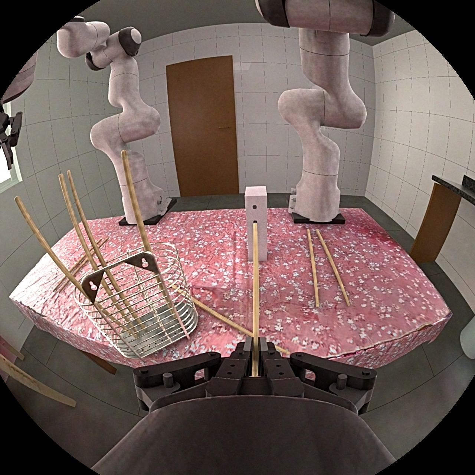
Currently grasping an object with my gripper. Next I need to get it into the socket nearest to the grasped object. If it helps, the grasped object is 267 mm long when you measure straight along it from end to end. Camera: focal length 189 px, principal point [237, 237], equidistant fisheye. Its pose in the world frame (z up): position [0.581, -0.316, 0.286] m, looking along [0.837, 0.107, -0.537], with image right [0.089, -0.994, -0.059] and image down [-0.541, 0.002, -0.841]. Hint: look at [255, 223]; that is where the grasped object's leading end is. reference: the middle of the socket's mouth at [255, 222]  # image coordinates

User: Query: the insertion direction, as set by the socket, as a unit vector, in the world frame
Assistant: [1.00, 0.00, 0.00]
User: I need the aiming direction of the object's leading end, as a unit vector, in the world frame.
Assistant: [1.00, 0.02, 0.00]
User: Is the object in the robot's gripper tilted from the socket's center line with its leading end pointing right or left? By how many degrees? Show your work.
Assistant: Leading end at [255, 223]
50 mm back along its center line: [255, 238]
If it were straight, that would be at [254, 238]
The difference has a component of 0.6 px right
At about 0.6 px/mm, that's 0.6 / 0.6 = 1.0 mm
Its tail end leans asin(1.0 / 50) = 1° that way, so its leading end points left
Answer: left, 1 degree
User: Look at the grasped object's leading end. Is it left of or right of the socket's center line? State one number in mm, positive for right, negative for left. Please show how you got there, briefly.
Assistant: Leading end at [255, 223], socket at [255, 222]
Gap along the axis ≈ 14.5 mm
Pushed straight in, it lands at [255, 220]
Its miss has a component of 0.0 px right
Scale that way ≈ 0.51 px/mm
Offset = 0.0 / 0.51 = 0.0 mm
Answer: 0.0
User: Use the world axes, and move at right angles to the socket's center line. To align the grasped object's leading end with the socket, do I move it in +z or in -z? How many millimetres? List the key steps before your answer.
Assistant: Move right ≈ 0.0 mm, along [0.00, -1.00, -0.03]
Move away from the camera ≈ 4.3 mm, along [0.00, 0.03, -1.00]
z: 0.0 × -0.03 + 4.3 × -1.0 = -4.3 mm
Answer: -z, 4.3 mm
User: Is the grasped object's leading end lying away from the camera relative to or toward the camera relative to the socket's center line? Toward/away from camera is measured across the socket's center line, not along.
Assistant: toward
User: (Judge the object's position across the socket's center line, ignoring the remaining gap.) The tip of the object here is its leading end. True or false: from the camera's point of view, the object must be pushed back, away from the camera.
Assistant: True
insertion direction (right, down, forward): [0.09, -0.54, 0.84]
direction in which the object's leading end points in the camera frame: [0.07, -0.54, 0.84]
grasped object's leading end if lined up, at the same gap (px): [255, 225]
